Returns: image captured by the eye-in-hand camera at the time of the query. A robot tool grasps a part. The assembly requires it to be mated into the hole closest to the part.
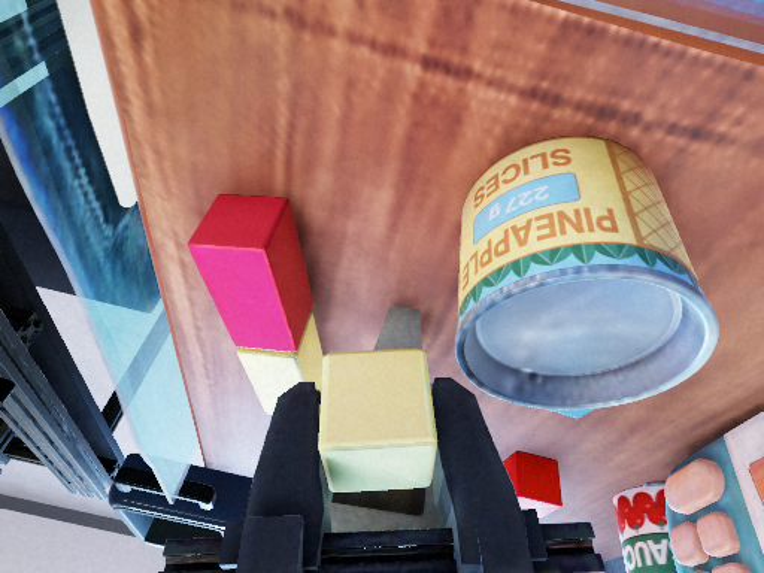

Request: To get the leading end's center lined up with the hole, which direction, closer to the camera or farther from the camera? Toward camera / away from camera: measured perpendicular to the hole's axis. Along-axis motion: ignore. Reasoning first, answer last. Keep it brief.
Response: Leading end at (378, 443), hole at (379, 458)
Gap along the axis ≈ 23.3 mm
Pushed straight in, it lands at (381, 471)
Its miss has a component of 13.0 px closer to the camera
Scale that way ≈ 2.84 px/mm
Offset = 13.0 / 2.84 = 4.6 mm
Answer: Farther
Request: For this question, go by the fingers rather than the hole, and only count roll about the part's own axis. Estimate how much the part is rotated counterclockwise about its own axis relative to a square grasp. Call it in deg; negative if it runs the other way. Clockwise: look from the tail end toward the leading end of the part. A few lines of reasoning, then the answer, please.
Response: Across its leading end, its midline runs from (331, 445) to (425, 440)
Square in the fingers, that would run from (331, 445) to (425, 441)
So it's rolled about 1° counterclockwise
Answer: 1
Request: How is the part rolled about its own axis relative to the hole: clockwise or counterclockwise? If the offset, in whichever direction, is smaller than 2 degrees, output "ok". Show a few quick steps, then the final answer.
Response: Across its leading end, its midline runs from (331, 445) to (425, 440)
Matched to the hole, that would run from (332, 436) to (425, 450)
So it's rolled about 12° counterclockwise
Answer: Counterclockwise
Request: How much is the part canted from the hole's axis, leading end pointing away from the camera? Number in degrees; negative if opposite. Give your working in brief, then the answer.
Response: If it were straight, the part would be seen about 24° from end-on
It's seen about 25° from end-on
Its tail end leans 25 - 24 = 1° farther from the camera, so its leading end points closer to the camera
Answer: -1
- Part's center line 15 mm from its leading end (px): (377, 419)
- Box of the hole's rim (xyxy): [321, 409, 432, 517]
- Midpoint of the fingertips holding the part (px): (377, 399)
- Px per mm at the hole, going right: 2.8
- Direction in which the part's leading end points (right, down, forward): [0.02, 0.69, 0.72]
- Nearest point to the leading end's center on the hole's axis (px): (376, 429)
